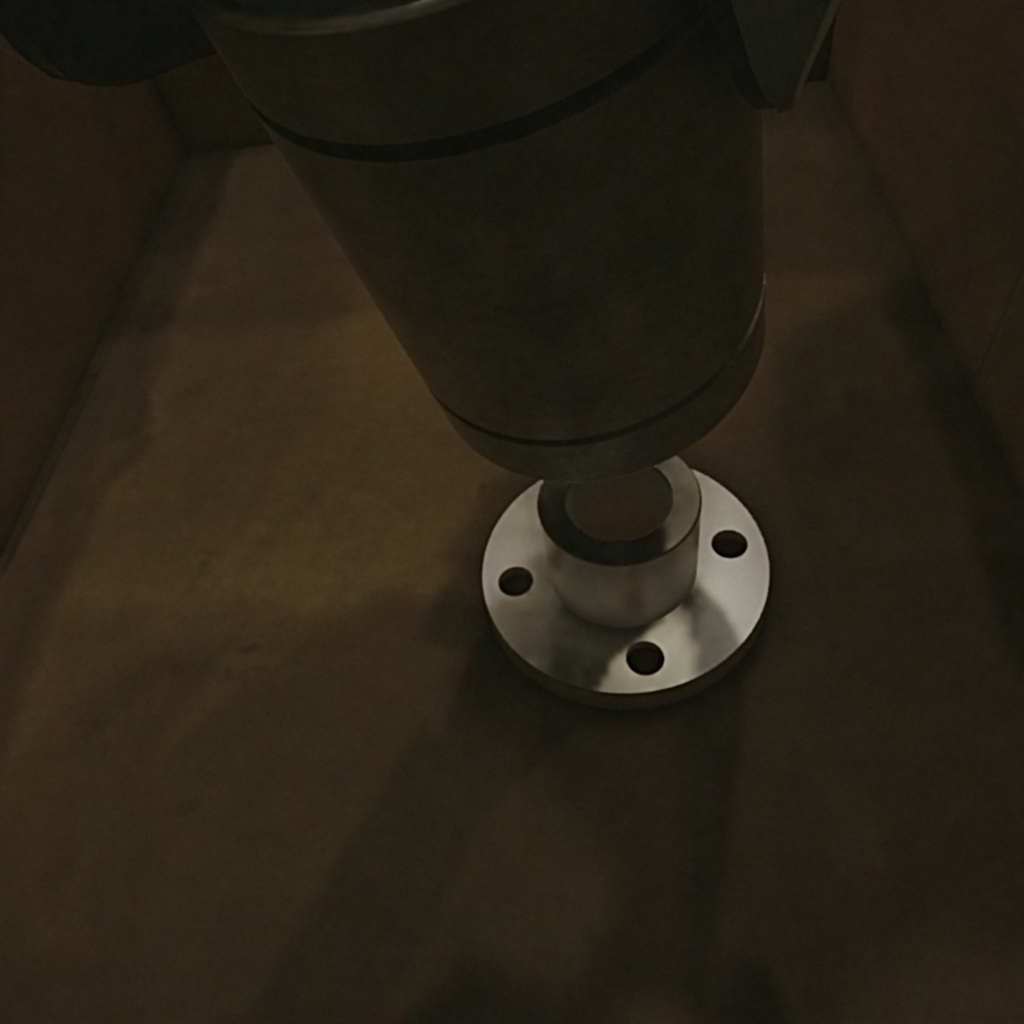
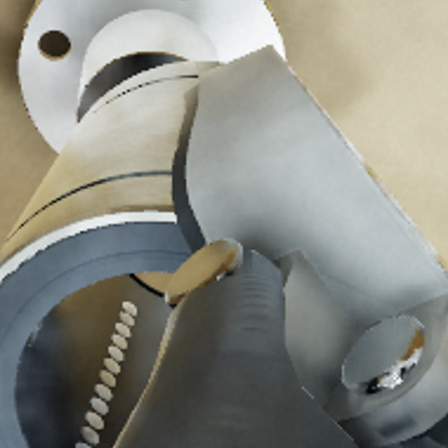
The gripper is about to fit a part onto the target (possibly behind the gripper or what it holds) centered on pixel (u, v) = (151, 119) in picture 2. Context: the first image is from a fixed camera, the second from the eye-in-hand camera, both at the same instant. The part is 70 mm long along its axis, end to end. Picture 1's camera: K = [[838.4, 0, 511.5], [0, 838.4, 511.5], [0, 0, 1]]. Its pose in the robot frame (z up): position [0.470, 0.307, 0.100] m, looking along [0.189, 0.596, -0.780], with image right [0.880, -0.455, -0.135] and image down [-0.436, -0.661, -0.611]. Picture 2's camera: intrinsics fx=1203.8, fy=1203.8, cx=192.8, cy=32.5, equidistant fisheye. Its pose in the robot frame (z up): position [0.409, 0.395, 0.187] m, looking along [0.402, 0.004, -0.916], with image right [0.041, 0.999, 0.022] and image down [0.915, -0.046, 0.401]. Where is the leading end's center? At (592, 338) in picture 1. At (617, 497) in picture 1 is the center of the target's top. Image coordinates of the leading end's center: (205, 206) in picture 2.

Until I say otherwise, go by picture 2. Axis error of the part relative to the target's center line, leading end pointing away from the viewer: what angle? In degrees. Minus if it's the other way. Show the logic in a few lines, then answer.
If it were straight, the part would be seen about 32° from end-on
It's seen about 21° from end-on
Its tail end leans 32 - 21 = 11° toward the viewer, so its leading end points away from the viewer
=> +11

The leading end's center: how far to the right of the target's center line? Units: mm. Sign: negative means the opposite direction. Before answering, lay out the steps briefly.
Leading end at (205, 206), target at (151, 119)
Gap along the axis ≈ 28.0 mm
Pushed straight on, it lands at (200, 128)
Its miss has a component of 49.4 px to the right
Scale that way ≈ 5.27 px/mm
Offset = 49.4 / 5.27 = 9.4 mm
=> +9.4

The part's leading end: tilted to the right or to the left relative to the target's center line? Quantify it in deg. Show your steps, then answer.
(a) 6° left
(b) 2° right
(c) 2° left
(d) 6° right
Leading end at (205, 206)
10 mm back along its center line: (200, 227)
If it were straight, that would be at (206, 238)
The difference has a component of 6.3 px to the left
At about 6.17 px/mm, that's 6.3 / 6.17 = 1.0 mm
Its tail end leans asin(1.0 / 10) = 6° that way, so its leading end points to the right
=> d

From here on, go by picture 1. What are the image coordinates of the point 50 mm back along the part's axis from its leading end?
(502, 40)

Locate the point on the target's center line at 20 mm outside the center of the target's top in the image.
(613, 417)

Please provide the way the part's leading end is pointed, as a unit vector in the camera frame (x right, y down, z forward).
[0.27, 0.44, 0.86]

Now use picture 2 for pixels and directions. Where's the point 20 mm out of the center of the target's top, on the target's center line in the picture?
(149, 172)

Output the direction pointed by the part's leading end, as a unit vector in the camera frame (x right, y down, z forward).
[0.08, -0.21, 0.98]

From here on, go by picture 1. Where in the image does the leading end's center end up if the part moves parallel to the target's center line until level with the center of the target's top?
(601, 458)

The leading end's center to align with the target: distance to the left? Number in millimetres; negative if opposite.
-2.3

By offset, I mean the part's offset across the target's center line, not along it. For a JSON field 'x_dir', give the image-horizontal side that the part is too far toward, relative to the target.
left

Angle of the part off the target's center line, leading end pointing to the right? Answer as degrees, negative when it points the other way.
+8
